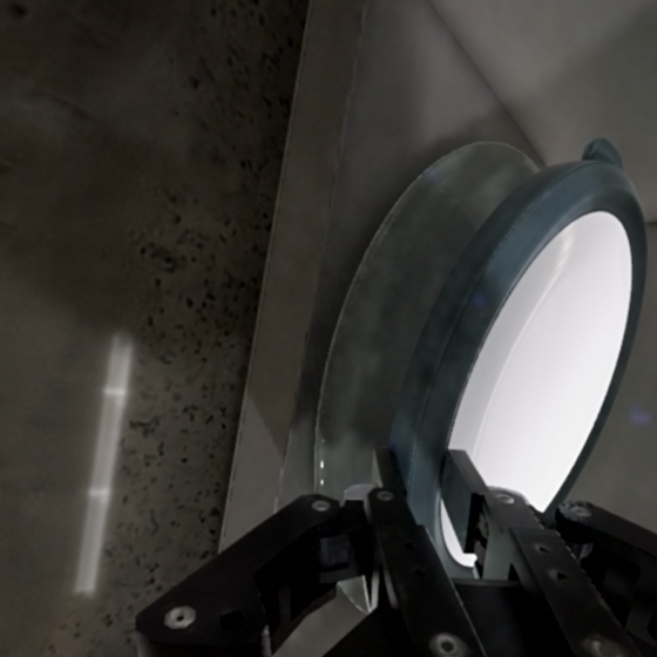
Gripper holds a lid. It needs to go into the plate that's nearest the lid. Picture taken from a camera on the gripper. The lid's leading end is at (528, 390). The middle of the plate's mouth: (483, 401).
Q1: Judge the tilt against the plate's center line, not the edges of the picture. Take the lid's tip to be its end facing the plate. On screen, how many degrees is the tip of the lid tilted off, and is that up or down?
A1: 6.9°, up

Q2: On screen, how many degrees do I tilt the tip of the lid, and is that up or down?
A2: 6.9°, down

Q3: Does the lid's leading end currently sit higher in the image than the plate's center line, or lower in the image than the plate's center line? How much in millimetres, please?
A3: Higher, 11 mm

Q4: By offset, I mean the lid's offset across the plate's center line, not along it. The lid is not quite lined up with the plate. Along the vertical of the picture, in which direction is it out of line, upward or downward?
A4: Upward

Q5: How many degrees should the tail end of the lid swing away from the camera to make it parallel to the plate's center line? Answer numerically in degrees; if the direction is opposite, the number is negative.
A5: 1.9

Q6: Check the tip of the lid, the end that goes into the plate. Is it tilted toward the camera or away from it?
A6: Away from it

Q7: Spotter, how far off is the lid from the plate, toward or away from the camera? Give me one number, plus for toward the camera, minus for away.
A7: +10 mm

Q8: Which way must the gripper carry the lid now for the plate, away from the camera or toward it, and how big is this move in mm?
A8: Away from the camera, 10 mm.
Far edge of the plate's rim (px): (548, 412)
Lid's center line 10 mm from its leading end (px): (546, 395)
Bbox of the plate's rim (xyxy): [338, 167, 563, 601]
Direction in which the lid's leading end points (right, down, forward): [-0.68, -0.34, 0.65]
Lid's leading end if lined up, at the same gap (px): (529, 411)
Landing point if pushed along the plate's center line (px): (481, 381)
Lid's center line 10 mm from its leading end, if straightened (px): (547, 393)
